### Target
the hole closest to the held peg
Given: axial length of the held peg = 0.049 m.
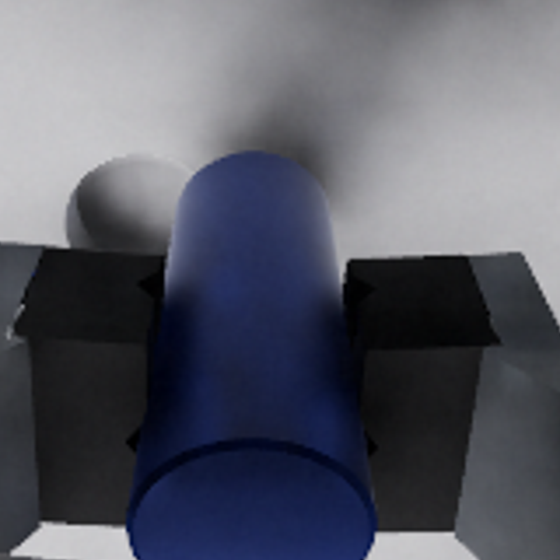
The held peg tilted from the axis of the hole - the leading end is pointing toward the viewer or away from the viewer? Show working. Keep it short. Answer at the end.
Leading end at (252, 220)
30 mm back along its center line: (252, 379)
If it were straight, that would be at (249, 369)
The difference has a component of 10.5 px away from the viewer
At about 10.46 px/mm, that's 10.5 / 10.46 = 1.0 mm
Its back end leans asin(1.0 / 30) = 2° that way, so its leading end points toward the viewer
Final answer: toward
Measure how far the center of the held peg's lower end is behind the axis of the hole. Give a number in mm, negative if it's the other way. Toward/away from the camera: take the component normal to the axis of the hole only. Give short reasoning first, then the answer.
Leading end at (252, 220), hole at (143, 228)
Gap along the axis ≈ 4.7 mm
Pushed straight in, it lands at (253, 202)
Its miss has a component of 39.5 px toward the viewer
Scale that way ≈ 8.3 px/mm
Offset = 39.5 / 8.3 = 4.8 mm
Final answer: -4.8
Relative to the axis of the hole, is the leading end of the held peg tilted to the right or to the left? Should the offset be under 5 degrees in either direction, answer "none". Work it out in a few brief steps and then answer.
Leading end at (252, 220)
30 mm back along its center line: (252, 379)
If it were straight, that would be at (249, 369)
The difference has a component of 4.4 px to the right
At about 12.75 px/mm, that's 4.4 / 12.75 = 0.3 mm
Its back end leans asin(0.3 / 30) = 1° that way, so its leading end points to the left
Final answer: none
